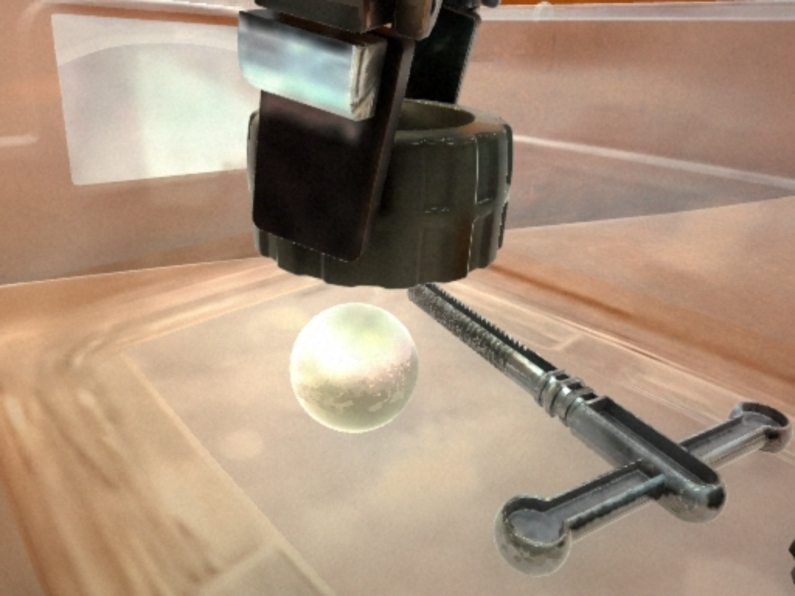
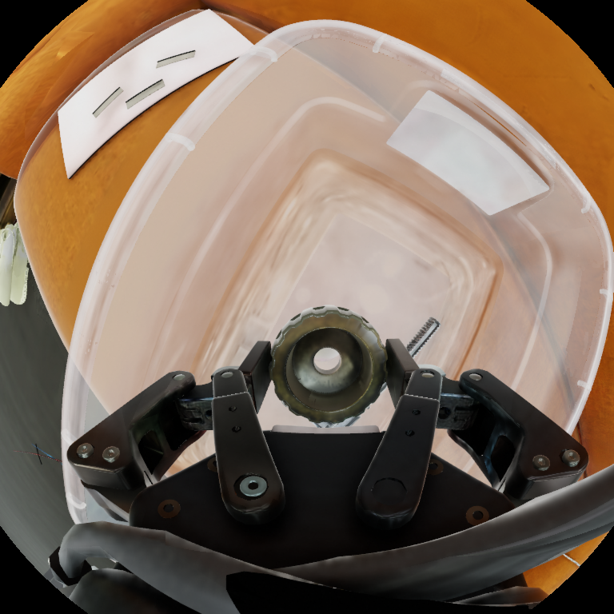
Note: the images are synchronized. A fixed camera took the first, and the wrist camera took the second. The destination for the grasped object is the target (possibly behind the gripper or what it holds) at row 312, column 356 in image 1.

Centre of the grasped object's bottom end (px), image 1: [378, 236]
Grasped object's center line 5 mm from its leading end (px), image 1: [379, 216]
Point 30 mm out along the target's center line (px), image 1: [359, 206]
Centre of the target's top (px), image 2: [323, 341]
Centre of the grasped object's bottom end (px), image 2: [326, 357]
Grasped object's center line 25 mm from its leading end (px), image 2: [329, 368]
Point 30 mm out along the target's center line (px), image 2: [325, 351]
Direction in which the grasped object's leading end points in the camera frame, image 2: [0.02, -0.04, 1.00]
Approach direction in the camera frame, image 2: [0.02, -0.06, 1.00]
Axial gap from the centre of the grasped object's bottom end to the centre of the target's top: 23 mm
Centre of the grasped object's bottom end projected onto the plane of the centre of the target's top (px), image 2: [324, 348]
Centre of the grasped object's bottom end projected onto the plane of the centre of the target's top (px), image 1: [375, 314]

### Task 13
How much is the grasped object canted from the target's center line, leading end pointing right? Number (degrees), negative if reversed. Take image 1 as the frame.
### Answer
1

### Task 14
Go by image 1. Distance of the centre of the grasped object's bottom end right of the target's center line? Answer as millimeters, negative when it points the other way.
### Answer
5

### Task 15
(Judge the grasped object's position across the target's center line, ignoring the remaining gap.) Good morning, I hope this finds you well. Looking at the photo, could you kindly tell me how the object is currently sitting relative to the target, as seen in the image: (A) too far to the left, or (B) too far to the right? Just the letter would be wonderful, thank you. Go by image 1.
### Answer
B
